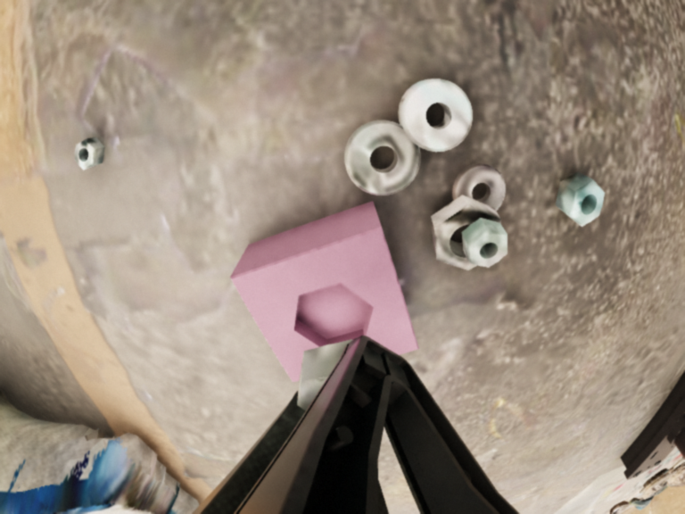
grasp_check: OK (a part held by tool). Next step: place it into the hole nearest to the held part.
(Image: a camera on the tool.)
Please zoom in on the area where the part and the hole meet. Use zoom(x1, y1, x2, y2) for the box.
zoom(210, 230, 460, 480)
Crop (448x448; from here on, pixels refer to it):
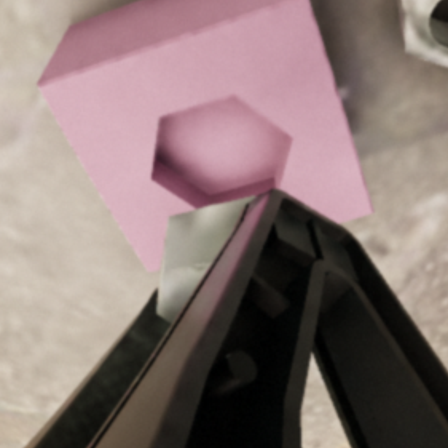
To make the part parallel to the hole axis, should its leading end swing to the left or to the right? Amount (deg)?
0 deg
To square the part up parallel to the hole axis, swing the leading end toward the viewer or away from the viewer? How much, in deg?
7 deg away
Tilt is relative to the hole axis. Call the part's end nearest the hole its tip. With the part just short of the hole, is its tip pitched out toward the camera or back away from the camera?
Out toward the camera
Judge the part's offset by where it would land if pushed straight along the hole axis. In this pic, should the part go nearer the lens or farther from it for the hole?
Farther
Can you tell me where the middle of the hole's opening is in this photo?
(220, 159)
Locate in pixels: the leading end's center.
(236, 247)
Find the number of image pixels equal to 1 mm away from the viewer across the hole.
4.9
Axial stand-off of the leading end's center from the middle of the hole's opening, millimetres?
23.7 mm
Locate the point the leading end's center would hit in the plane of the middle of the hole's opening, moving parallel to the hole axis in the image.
(235, 144)
